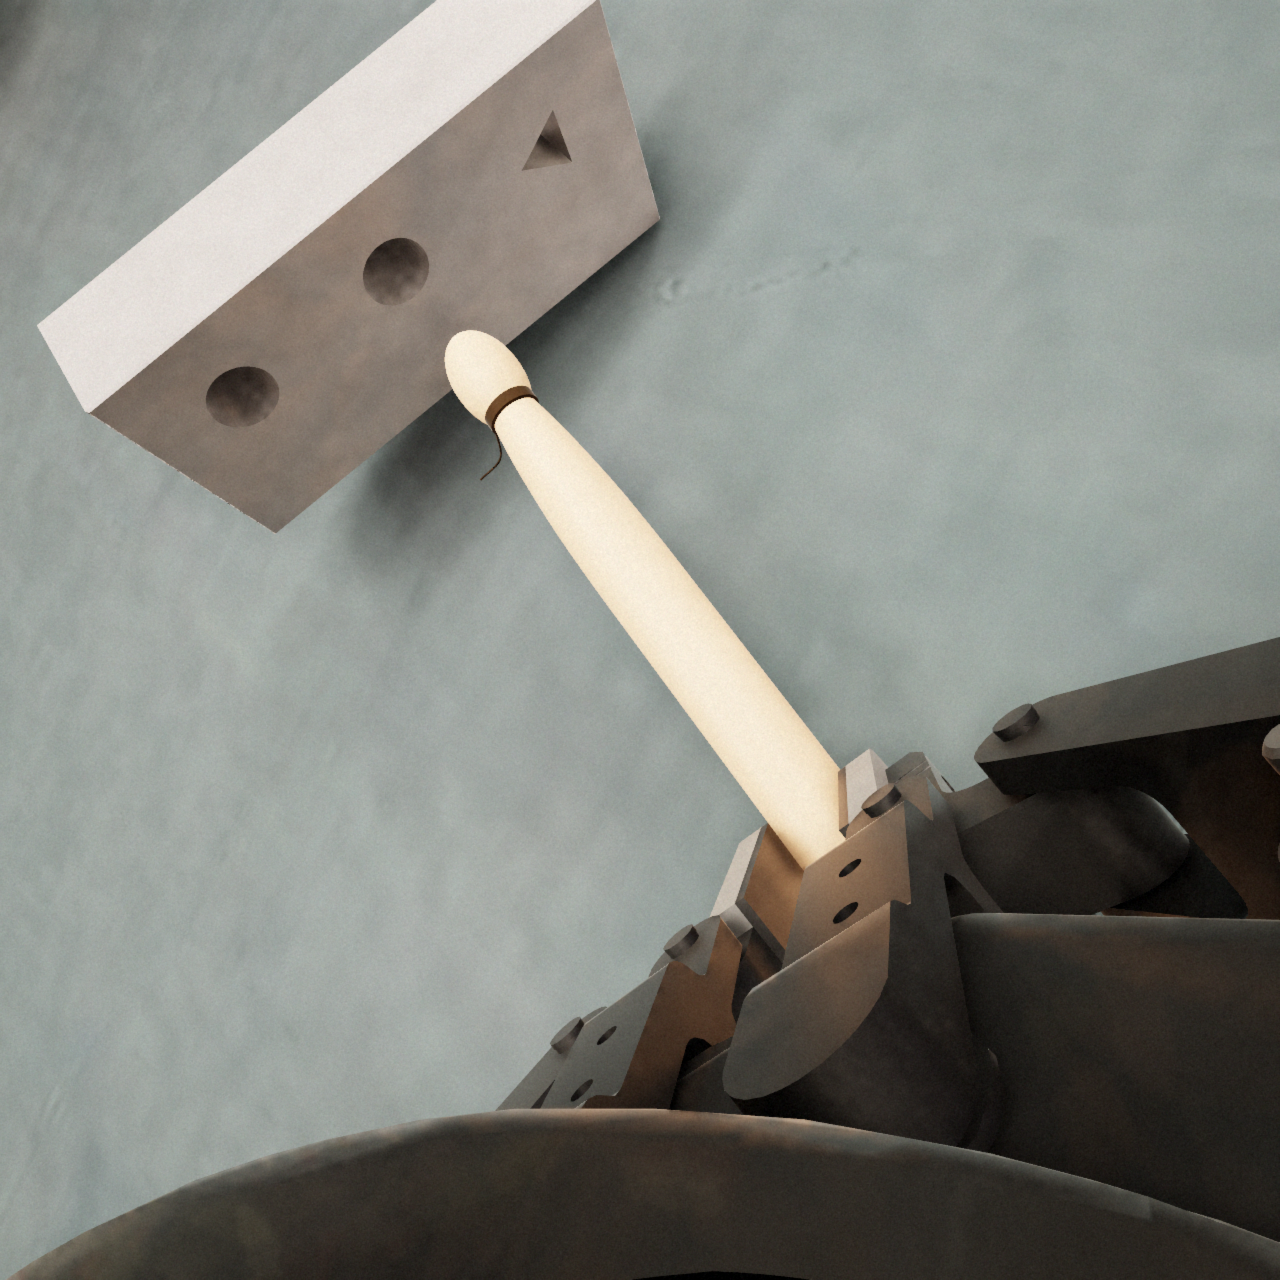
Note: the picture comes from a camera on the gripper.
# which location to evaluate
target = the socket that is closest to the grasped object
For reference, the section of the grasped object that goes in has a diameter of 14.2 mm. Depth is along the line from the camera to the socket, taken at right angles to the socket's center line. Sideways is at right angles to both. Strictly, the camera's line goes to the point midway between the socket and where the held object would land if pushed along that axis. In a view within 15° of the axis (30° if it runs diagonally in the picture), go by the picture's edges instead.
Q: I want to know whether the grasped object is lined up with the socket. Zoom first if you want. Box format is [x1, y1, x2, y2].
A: [330, 170, 670, 510]
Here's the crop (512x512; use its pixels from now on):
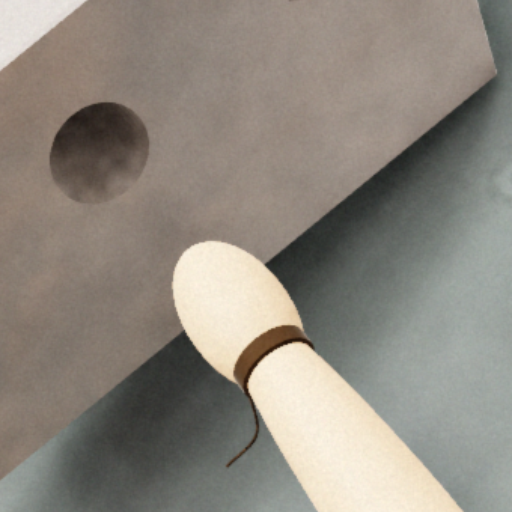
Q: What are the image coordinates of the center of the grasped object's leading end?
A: (192, 255)
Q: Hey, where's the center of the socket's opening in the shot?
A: (100, 154)
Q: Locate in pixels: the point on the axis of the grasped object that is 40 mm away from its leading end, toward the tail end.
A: (356, 471)
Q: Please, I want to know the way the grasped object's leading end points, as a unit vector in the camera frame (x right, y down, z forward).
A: [-0.58, -0.78, 0.22]
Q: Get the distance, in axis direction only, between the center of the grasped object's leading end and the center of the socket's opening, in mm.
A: 23 mm
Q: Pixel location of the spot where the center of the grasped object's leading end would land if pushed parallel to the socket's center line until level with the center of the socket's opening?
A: (110, 161)
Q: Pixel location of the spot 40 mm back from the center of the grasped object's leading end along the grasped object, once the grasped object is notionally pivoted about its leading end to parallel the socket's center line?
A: (355, 440)
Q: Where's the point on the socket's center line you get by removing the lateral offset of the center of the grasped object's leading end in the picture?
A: (183, 248)
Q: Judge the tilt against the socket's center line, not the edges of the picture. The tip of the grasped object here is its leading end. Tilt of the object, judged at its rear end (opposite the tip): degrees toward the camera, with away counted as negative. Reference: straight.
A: -9°
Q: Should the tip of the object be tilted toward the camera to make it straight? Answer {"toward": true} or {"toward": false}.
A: {"toward": false}
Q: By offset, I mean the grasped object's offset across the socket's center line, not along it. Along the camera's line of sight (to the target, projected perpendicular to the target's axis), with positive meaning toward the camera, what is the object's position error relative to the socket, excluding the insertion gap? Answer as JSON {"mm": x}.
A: {"mm": -2}
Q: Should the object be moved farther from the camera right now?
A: No
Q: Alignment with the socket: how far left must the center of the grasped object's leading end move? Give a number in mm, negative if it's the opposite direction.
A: 0
